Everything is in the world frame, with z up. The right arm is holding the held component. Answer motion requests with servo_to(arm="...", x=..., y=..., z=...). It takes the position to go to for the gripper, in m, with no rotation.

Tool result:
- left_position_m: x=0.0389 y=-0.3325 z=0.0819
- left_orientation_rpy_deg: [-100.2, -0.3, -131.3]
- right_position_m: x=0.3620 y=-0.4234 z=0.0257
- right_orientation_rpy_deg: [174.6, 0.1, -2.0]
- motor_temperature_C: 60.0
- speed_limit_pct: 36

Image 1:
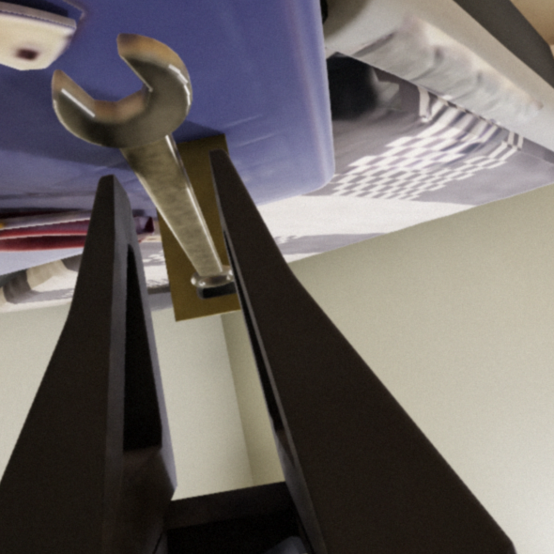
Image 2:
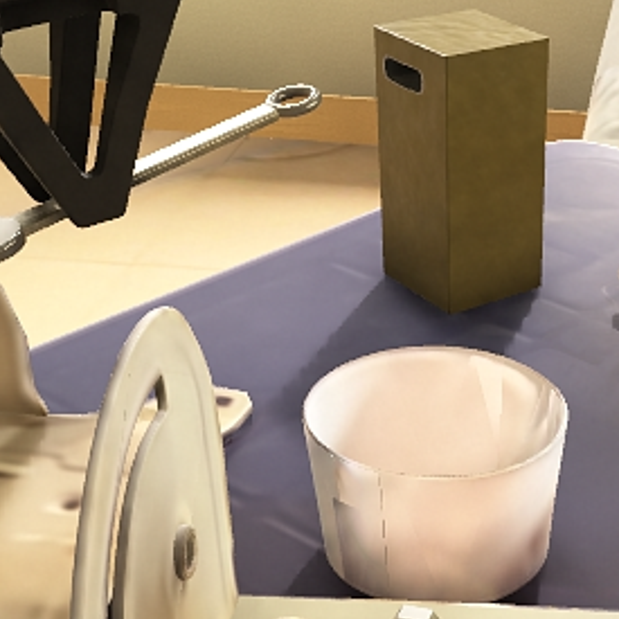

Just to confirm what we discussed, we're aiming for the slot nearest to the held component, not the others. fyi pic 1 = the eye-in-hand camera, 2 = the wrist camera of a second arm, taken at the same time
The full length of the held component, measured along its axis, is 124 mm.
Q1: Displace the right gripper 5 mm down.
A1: servo_to(arm="right", x=0.3620, y=-0.4234, z=0.0207)

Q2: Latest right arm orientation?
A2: [174.6, 0.1, -2.0]
